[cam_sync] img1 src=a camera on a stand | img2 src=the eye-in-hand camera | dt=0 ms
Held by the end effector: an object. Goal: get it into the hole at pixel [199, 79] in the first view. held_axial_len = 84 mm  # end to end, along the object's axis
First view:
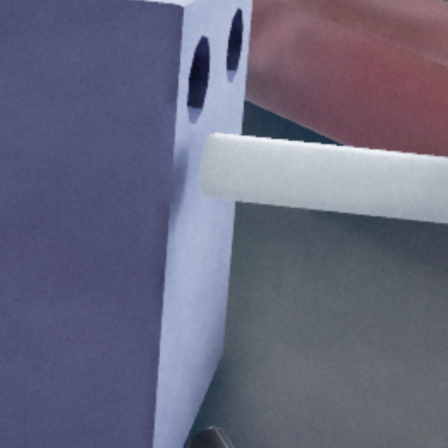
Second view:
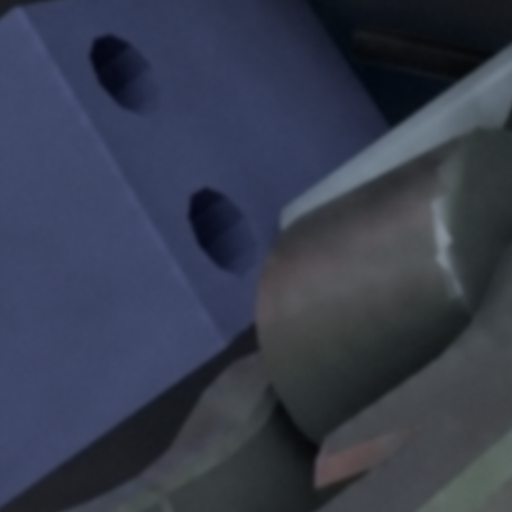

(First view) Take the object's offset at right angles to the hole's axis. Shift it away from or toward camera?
Away
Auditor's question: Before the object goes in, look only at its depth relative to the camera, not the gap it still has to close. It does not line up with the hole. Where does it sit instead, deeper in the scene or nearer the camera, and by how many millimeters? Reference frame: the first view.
Nearer the camera, 2.4 mm
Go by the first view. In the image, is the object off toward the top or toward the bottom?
Bottom
